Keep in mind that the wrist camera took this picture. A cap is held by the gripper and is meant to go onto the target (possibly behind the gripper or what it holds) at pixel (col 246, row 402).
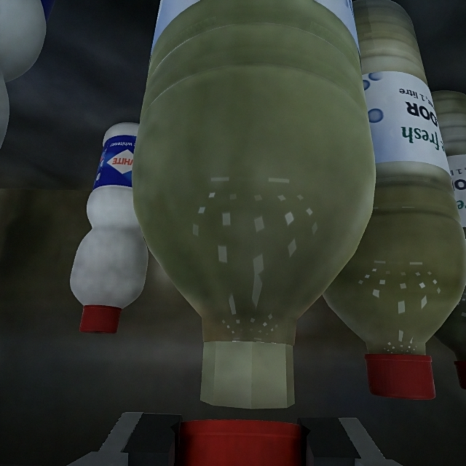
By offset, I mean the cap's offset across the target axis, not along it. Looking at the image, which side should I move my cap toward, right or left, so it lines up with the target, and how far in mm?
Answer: Right, 1.8 mm
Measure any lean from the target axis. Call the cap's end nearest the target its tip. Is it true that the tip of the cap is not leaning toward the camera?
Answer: Yes
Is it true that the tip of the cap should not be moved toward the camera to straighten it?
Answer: No
